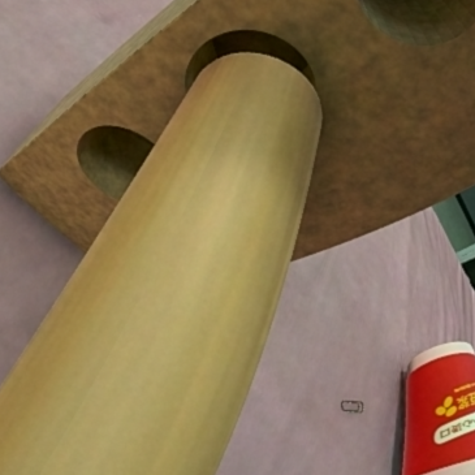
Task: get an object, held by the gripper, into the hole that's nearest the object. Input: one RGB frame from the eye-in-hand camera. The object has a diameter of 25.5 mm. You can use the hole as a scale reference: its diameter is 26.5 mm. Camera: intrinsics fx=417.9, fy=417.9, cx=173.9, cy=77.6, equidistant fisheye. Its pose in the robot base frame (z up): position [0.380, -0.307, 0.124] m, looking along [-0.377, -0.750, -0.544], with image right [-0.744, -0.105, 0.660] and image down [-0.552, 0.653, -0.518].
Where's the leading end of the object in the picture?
[256, 107]
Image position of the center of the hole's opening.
[249, 91]
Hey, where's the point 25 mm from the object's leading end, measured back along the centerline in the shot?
[215, 208]
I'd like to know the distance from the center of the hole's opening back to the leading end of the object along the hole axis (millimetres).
3.7
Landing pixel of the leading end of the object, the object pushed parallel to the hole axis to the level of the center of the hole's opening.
[259, 97]
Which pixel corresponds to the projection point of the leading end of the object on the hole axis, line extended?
[246, 101]
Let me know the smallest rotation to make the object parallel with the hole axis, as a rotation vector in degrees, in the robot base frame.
[8, -2, 0]
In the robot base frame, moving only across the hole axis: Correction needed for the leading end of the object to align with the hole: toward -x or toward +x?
+x
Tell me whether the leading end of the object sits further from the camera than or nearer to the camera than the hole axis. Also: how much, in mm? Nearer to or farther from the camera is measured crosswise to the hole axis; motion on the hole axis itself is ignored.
0.6 mm further
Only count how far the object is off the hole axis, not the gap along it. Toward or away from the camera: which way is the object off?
Away from the camera
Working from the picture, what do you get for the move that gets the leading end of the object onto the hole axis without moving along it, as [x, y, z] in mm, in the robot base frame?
[2.0, -0.5, -0.8]
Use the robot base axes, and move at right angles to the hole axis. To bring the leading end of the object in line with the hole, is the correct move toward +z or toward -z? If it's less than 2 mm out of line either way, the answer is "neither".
neither
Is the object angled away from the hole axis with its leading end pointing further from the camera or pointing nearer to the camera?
Nearer
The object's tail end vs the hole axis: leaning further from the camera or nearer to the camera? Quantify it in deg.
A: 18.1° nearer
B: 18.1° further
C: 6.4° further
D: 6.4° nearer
C
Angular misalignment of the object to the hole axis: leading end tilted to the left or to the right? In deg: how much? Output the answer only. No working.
5.1° right
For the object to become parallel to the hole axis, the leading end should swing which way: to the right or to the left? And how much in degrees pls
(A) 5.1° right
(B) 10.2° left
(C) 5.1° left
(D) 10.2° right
C
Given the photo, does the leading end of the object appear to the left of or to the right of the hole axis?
Right
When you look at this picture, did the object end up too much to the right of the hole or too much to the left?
right
